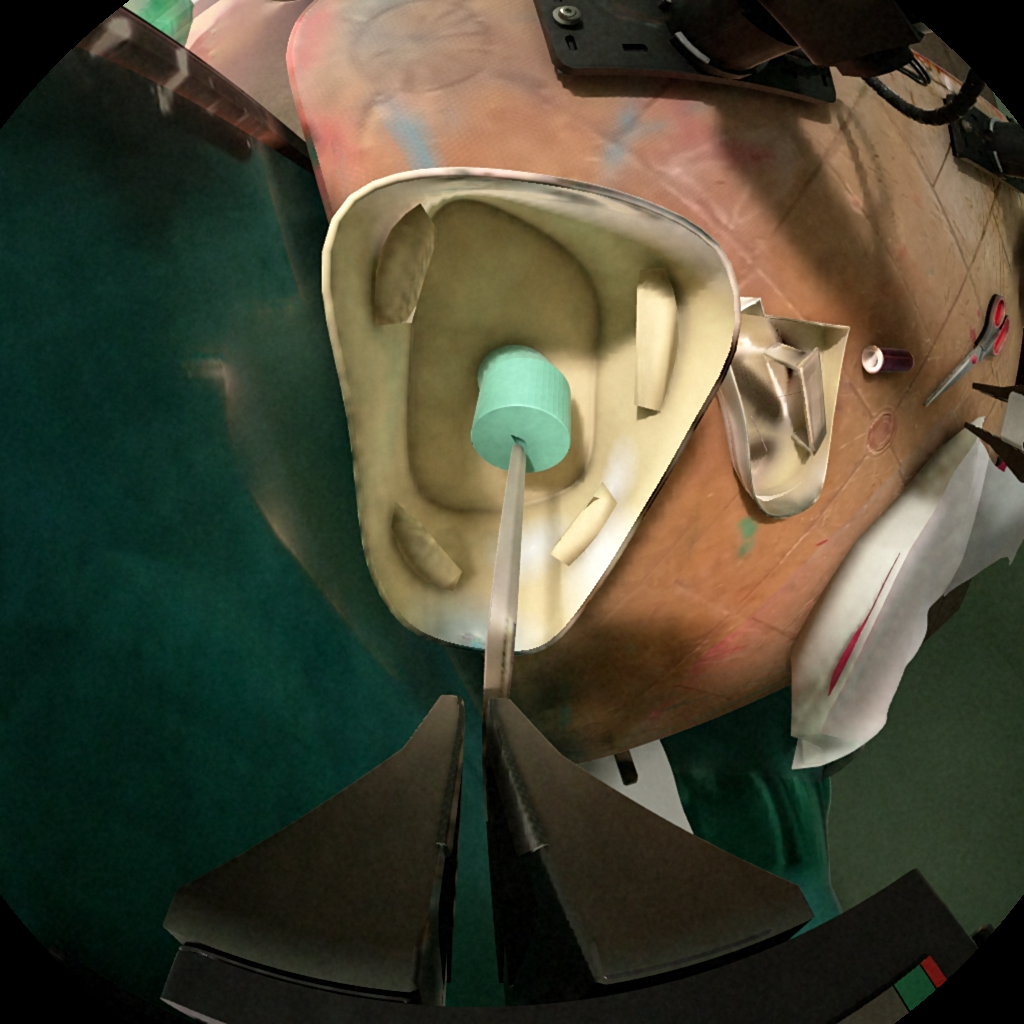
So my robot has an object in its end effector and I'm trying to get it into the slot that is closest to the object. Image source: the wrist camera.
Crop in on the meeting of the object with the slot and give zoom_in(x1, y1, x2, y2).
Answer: zoom_in(460, 400, 560, 500)
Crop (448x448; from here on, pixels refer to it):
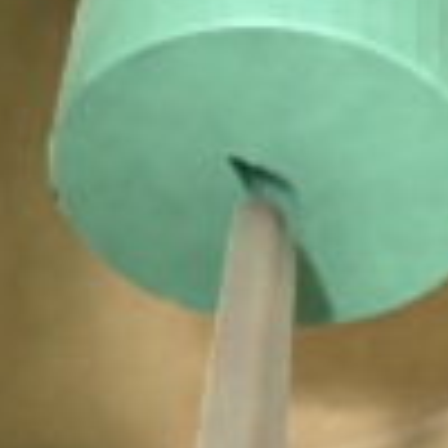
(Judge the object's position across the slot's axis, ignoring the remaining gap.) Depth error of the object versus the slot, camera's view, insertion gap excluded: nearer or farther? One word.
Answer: farther
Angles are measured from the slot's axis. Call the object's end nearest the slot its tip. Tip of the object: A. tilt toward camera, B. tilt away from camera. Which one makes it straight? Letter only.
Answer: A
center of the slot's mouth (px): (270, 188)
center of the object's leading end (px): (269, 209)
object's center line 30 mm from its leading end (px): (254, 376)
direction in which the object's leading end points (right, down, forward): [0.06, -0.62, 0.78]
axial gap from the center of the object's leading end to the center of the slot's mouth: 0.12 cm
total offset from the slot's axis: 0.19 cm
